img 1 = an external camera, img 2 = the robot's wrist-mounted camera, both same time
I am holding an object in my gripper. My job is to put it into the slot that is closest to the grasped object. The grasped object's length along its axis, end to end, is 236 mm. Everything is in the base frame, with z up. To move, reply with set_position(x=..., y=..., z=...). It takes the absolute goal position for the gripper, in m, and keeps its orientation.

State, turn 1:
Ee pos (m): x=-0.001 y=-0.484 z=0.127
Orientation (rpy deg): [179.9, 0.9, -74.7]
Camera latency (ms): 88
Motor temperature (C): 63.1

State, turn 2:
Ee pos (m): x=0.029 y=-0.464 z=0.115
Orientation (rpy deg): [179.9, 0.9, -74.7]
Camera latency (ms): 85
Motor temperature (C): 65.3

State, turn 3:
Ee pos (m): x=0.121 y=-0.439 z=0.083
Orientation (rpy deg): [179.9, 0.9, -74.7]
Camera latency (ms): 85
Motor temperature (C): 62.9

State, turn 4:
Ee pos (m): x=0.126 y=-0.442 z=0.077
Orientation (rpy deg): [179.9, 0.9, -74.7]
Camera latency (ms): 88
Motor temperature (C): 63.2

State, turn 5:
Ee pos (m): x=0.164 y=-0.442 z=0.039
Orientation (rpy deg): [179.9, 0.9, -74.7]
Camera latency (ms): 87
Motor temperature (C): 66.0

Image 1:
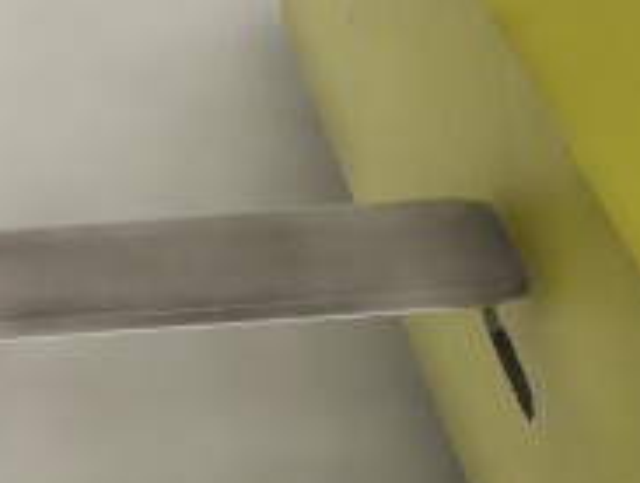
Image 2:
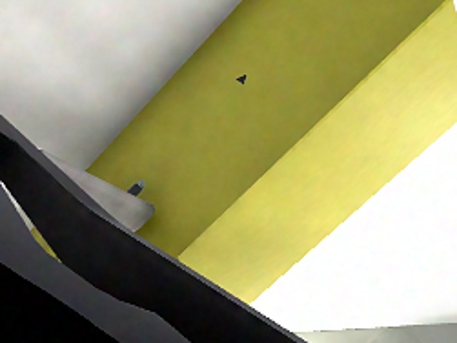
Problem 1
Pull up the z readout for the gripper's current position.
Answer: 0.039 m
